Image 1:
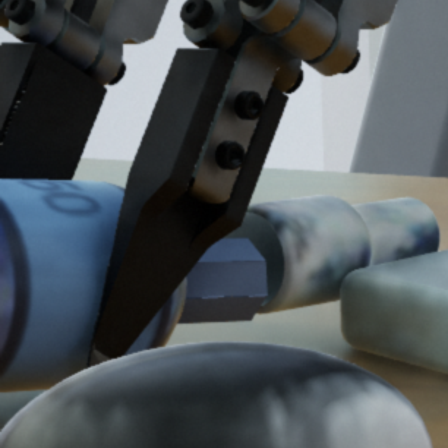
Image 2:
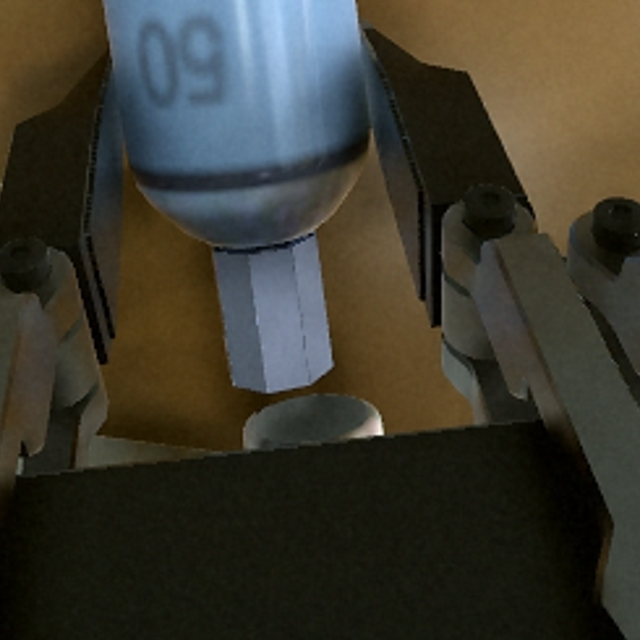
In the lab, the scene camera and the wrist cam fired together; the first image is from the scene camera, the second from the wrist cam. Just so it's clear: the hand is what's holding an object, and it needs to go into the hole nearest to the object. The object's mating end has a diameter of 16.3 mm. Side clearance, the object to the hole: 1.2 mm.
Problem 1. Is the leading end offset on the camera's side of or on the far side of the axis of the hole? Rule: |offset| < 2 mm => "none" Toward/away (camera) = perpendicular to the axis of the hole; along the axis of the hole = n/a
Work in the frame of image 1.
Camera's side

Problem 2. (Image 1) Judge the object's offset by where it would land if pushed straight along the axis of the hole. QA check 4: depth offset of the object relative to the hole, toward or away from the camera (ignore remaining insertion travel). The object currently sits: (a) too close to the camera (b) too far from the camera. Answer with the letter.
a
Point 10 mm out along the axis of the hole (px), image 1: (214, 265)
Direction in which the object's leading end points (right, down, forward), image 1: [0.67, 0.01, 0.74]
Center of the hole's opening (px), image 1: (250, 260)
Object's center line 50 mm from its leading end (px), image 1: (43, 284)
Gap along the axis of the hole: 8 mm
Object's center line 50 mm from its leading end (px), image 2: (238, 65)
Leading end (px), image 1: (237, 280)
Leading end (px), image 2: (279, 367)
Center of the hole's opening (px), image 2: (310, 417)
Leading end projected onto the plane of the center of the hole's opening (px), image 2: (285, 413)
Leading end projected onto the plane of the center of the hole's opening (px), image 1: (264, 275)
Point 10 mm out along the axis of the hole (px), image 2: (302, 355)

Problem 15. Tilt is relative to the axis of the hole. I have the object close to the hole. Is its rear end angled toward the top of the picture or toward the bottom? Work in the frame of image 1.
Top

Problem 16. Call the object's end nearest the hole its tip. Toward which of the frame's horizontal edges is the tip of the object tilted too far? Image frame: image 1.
Toward the bottom edge

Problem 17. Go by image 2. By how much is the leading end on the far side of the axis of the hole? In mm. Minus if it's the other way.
3
